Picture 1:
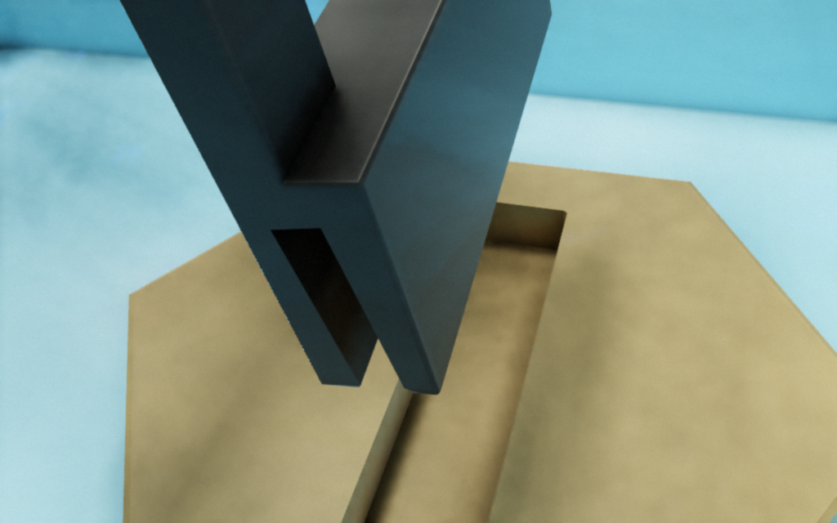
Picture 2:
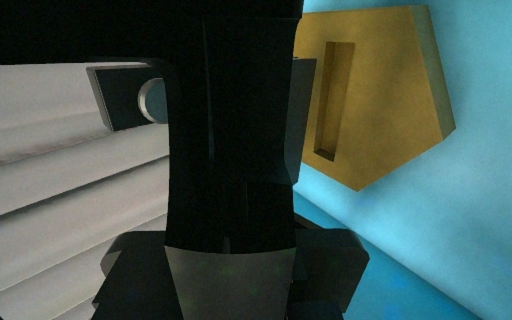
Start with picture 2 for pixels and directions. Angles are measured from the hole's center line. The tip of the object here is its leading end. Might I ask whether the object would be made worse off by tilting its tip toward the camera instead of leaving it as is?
No
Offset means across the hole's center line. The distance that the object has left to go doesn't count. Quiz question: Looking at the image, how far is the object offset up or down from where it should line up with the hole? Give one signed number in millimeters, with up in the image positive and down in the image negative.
-2.2 mm
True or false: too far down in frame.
True
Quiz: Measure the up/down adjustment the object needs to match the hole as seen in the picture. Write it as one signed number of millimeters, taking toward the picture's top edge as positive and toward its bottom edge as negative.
+2.2 mm
